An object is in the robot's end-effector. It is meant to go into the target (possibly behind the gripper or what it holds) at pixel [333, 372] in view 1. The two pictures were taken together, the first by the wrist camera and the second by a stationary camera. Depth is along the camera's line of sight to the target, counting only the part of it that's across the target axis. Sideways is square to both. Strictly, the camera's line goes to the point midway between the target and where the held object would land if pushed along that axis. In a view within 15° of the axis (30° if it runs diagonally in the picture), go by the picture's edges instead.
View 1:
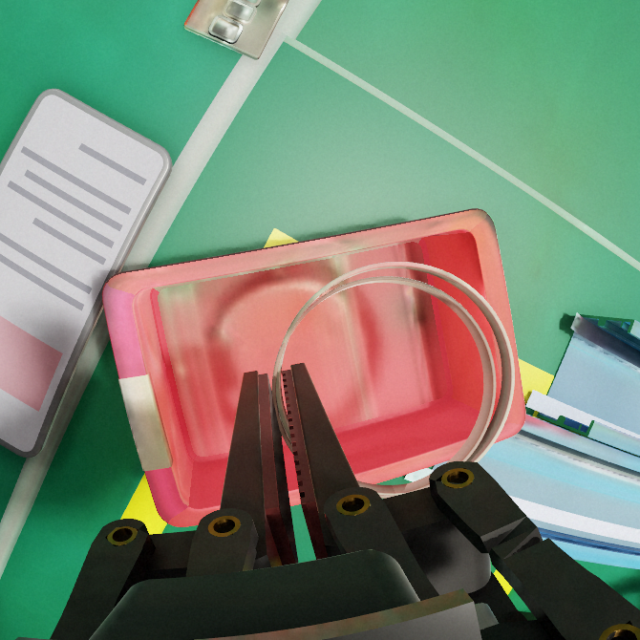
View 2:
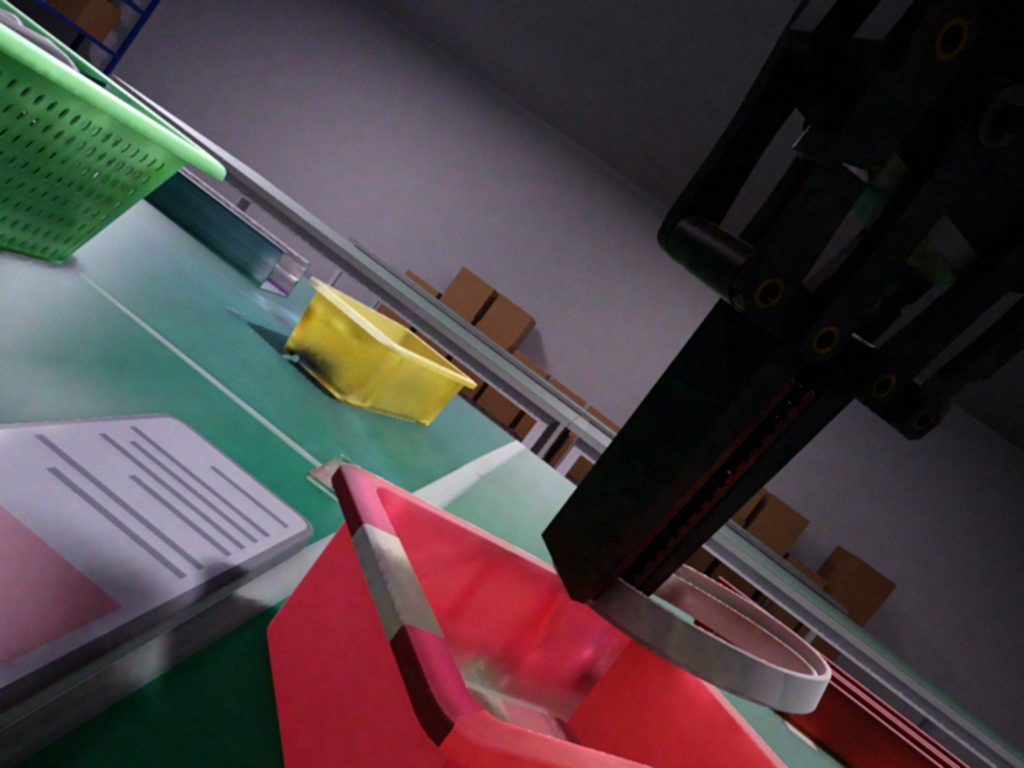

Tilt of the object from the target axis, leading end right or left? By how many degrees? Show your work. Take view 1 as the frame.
Leading end at (386, 383)
10 mm back along its center line: (391, 387)
If it were straight, that would be at (395, 390)
The difference has a component of 4.5 px left
At about 2.97 px/mm, that's 4.5 / 2.97 = 1.5 mm
Its rear end leans asin(1.5 / 10) = 9° that way, so its leading end points right
Final answer: 9° right
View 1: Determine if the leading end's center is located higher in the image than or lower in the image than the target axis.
Lower
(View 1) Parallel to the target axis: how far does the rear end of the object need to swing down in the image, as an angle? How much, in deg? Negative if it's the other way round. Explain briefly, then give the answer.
Leading end at (386, 383)
10 mm back along its center line: (391, 387)
If it were straight, that would be at (395, 390)
The difference has a component of 3.3 px up in the image
At about 2.97 px/mm, that's 3.3 / 2.97 = 1.1 mm
Its rear end leans asin(1.1 / 10) = 6° that way, so its leading end points down in the image
Final answer: 6
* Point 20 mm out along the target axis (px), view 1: (347, 384)
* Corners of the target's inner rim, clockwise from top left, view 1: (128, 290), (473, 225), (507, 424), (184, 512)
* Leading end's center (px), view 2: (669, 629)
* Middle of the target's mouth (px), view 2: (595, 648)
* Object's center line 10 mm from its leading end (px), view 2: (685, 597)
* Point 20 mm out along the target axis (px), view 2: (639, 591)
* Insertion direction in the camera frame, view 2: [-0.60, 0.80, 0.05]
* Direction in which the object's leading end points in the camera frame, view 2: [-0.44, 0.90, 0.00]
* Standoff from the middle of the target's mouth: 15.7 mm
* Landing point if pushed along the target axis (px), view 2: (635, 673)
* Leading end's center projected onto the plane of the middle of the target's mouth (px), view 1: (372, 374)
